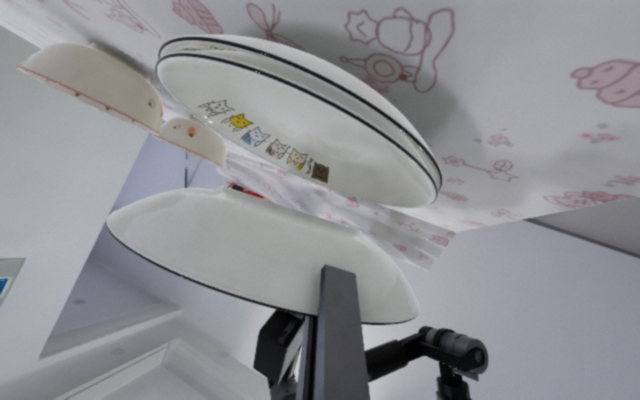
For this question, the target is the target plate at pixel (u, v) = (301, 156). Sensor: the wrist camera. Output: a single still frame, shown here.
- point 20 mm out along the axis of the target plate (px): (291, 179)
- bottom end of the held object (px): (293, 208)
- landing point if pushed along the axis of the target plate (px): (313, 161)
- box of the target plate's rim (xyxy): [163, 61, 430, 205]
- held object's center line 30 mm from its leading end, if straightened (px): (277, 245)
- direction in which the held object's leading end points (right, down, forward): [0.31, -0.95, 0.07]
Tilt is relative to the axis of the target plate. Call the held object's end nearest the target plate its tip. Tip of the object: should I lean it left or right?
Right.
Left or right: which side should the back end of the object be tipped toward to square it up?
Left
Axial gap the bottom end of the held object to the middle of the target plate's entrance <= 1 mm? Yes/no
no
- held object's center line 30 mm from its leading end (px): (280, 246)
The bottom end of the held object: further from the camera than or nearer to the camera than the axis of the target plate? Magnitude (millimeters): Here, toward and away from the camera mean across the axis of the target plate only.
Can't tell exactly from this view: probably between 9.0 mm nearer and 7.0 mm further. I'd look again from closer, or from another side.
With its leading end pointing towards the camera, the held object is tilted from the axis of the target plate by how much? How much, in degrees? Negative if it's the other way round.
0
